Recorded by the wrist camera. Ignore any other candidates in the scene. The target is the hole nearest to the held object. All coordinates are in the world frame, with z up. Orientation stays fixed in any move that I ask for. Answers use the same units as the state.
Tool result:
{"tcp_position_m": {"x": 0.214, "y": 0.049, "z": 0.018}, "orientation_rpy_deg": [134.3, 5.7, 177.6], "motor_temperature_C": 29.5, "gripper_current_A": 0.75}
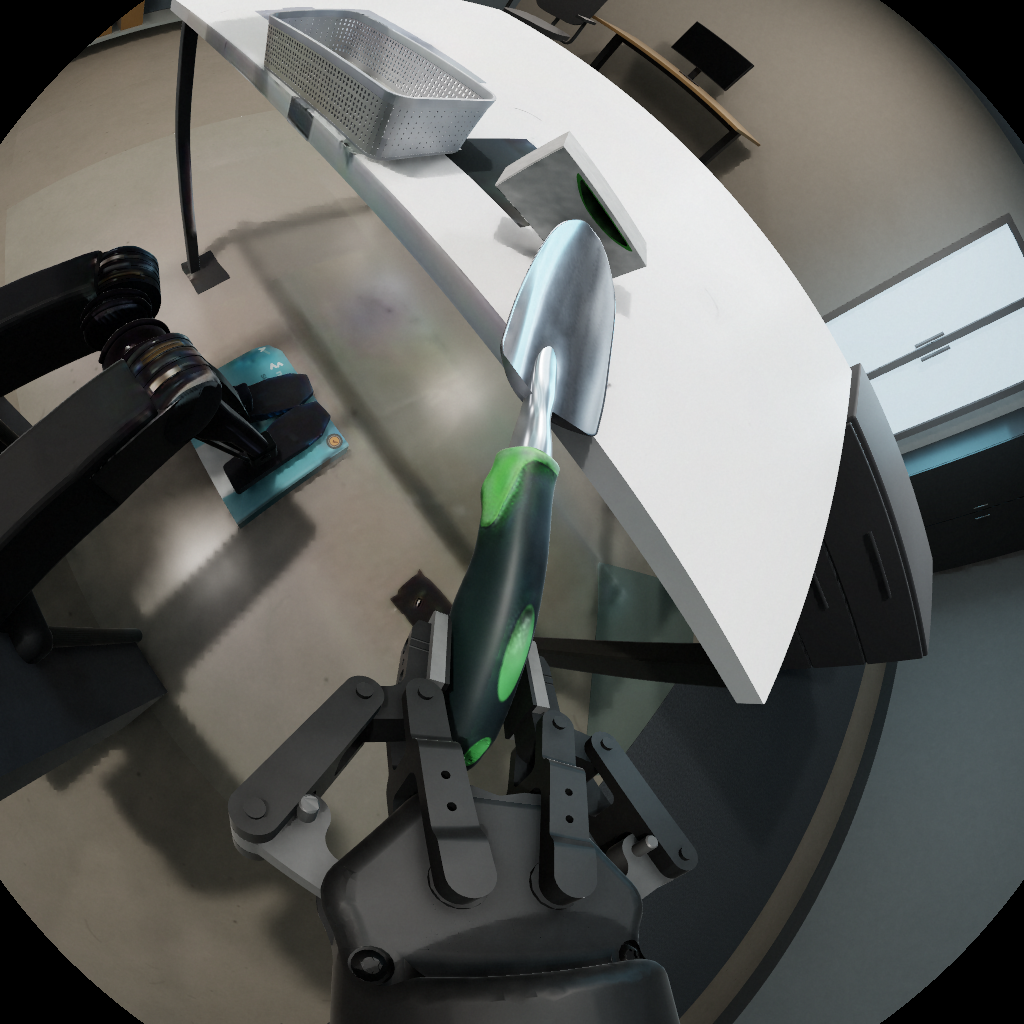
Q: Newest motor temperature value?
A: 29.5 C
